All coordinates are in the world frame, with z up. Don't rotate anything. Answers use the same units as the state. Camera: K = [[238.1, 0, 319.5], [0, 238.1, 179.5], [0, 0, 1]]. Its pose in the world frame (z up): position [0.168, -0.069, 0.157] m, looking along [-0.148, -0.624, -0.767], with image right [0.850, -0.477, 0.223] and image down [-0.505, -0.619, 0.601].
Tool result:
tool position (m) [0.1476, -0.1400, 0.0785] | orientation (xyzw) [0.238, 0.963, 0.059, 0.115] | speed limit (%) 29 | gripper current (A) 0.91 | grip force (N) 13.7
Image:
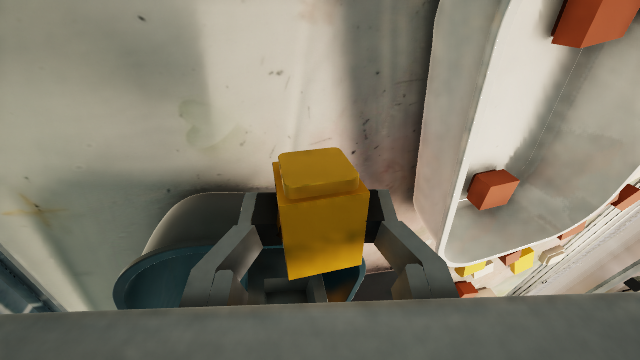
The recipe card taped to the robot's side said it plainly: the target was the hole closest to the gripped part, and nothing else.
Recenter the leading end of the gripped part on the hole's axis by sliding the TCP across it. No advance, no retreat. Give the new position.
[0.1468, -0.1392, 0.0718]
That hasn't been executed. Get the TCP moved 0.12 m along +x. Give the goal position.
[0.2676, -0.1400, 0.0785]
